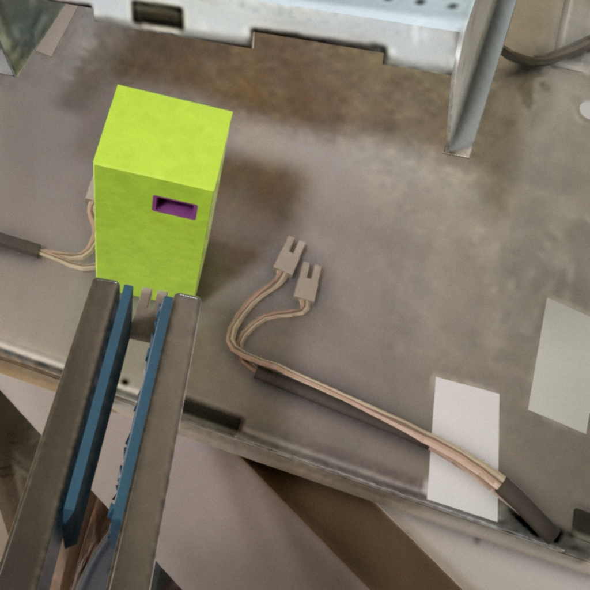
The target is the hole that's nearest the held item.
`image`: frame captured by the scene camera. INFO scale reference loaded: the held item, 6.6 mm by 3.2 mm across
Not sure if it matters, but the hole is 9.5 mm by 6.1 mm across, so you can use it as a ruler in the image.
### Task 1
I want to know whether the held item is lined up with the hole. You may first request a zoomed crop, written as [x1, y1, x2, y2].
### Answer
[90, 180, 300, 390]
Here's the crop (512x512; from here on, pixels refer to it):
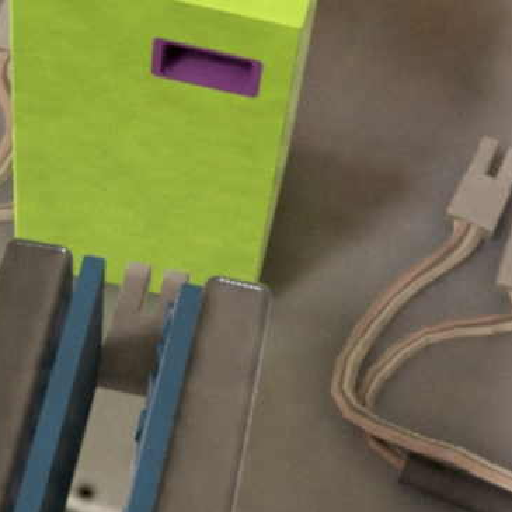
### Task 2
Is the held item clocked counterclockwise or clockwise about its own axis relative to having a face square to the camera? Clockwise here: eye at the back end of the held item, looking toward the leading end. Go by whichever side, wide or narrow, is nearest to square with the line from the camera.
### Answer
counterclockwise
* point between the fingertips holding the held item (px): [135, 321]
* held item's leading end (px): [158, 273]
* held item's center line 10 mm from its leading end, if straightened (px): [136, 361]
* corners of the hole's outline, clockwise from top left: [162, 42], [253, 62], [249, 93], [159, 73]
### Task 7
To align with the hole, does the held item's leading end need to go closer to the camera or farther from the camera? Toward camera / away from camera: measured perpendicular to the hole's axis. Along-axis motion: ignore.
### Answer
closer
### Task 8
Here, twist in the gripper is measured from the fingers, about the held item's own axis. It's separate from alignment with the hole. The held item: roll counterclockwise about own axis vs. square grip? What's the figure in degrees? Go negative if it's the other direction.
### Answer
0
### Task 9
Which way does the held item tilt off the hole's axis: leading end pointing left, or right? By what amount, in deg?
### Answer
right, 1 degree
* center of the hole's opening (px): [206, 68]
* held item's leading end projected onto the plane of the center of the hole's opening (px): [208, 80]
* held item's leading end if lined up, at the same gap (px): [156, 262]
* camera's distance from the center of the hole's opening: 23.7 cm
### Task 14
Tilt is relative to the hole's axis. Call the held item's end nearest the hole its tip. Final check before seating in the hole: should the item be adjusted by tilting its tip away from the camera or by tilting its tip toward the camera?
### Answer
It should be adjusted by tilting its tip 3° toward the camera.
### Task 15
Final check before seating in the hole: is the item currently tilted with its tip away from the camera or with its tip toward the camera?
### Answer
It is tilted with its tip 3° away from the camera.
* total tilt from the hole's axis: 3 degrees
